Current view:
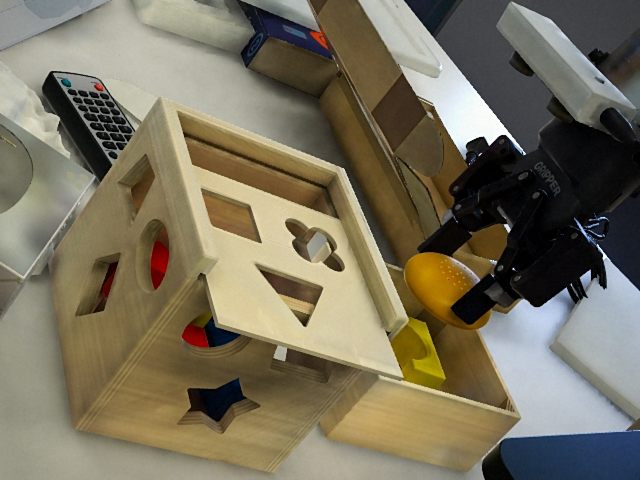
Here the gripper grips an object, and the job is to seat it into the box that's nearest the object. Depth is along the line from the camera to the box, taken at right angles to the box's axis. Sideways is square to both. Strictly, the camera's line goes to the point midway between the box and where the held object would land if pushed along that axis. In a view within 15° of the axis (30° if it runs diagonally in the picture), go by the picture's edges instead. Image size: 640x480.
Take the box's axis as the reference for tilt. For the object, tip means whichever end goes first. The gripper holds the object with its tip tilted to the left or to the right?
The tip is tilted to the right.
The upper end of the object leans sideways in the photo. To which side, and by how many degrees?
Left, 3°
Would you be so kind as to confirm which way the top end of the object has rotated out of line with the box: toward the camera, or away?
Toward
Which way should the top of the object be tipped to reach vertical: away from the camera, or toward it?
away
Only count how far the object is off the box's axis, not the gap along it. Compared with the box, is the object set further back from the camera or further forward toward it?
Further back
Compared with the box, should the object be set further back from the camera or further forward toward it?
Further forward
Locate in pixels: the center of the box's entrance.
(423, 329)
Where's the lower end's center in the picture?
(444, 296)
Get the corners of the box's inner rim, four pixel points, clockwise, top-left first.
(331, 247), (457, 290), (516, 412), (382, 375)
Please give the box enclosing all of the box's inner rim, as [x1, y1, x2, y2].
[331, 247, 516, 412]
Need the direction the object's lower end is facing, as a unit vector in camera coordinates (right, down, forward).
[-0.50, 0.72, 0.48]
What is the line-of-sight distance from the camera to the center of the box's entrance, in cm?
90.5 cm
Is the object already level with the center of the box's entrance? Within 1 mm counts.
no
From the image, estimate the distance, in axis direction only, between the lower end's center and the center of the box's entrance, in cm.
1.86 cm
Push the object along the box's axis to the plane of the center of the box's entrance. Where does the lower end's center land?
(428, 313)
